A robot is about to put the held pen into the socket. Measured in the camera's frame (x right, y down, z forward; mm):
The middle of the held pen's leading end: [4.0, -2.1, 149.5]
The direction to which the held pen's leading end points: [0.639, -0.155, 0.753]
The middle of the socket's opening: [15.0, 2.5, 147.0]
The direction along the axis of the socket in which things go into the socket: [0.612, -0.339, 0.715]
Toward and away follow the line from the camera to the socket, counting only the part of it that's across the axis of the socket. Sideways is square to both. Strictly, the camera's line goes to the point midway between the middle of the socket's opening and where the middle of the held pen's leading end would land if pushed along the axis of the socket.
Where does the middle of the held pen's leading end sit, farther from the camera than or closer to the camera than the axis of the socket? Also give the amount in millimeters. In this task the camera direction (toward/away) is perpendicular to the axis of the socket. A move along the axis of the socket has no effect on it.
6.5 mm farther
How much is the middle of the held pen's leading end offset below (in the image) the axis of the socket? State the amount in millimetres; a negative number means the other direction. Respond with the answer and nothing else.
-9.7
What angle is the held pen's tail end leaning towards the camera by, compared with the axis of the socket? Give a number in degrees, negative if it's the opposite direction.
+5
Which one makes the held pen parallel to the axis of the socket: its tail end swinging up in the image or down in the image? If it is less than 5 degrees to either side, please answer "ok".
Down
